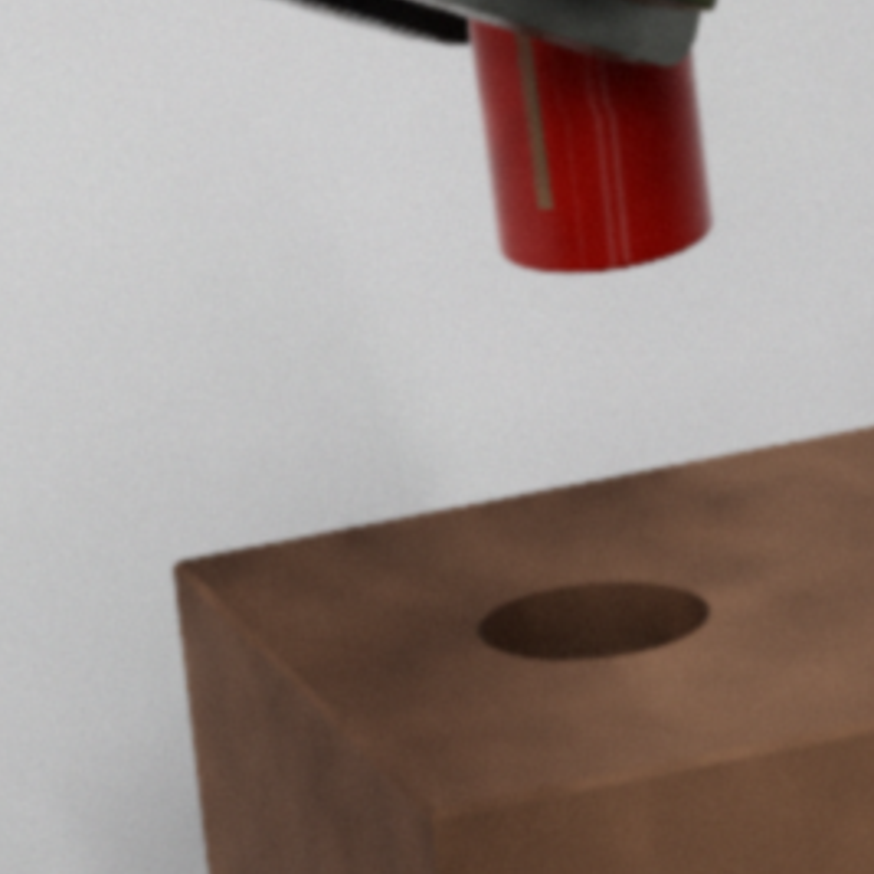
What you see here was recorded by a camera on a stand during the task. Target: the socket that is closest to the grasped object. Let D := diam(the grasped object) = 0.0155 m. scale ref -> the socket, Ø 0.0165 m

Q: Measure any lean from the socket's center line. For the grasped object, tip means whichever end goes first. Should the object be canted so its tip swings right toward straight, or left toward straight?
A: Left

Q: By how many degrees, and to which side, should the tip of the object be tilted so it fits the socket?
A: 2° to the left

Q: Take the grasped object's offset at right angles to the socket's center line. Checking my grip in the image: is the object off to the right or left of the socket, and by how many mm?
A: Right, 3.5 mm

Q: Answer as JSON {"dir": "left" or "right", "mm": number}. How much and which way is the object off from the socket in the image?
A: {"dir": "right", "mm": 3.5}

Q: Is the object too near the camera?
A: No

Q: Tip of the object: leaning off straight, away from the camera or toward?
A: Away
